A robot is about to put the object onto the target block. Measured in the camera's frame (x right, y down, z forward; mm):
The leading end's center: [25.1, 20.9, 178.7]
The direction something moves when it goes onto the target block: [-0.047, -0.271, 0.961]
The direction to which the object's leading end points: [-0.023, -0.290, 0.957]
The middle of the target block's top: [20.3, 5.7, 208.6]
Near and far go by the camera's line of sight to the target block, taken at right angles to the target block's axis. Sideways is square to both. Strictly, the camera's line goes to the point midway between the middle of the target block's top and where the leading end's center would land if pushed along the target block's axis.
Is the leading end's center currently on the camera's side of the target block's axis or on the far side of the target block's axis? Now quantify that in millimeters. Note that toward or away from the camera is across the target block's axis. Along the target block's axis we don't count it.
7 mm to the far side

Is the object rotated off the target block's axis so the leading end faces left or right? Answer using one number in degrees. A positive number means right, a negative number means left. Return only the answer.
+2

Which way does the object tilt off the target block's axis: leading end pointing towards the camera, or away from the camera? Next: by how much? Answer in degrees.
0°
